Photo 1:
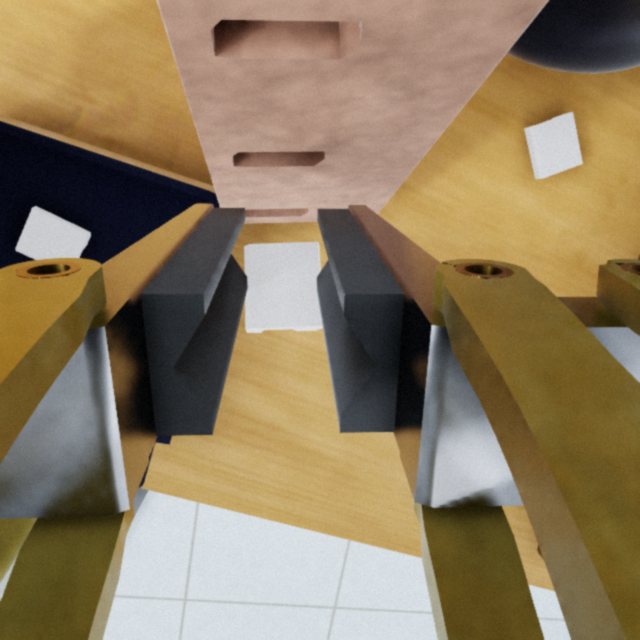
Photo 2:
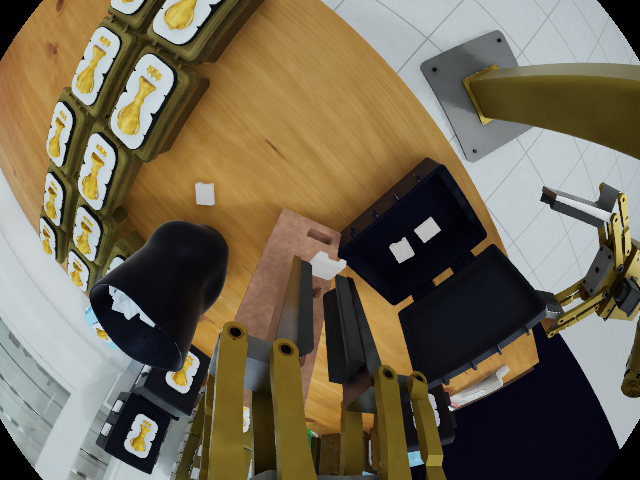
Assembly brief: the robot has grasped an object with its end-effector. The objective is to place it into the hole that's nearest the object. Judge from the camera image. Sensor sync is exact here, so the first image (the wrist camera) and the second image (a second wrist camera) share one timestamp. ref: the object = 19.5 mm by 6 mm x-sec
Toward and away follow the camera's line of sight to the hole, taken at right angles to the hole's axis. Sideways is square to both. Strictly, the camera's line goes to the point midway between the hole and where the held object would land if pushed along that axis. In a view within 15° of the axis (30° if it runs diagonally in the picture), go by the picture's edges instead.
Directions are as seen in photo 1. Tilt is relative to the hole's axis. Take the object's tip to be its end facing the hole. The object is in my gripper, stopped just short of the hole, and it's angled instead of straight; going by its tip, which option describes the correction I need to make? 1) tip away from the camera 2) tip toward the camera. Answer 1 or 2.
2

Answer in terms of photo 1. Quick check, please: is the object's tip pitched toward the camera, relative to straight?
No

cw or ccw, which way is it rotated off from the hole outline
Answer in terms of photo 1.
ccw

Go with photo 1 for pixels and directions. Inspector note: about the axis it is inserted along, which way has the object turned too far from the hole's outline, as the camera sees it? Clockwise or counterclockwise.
counterclockwise
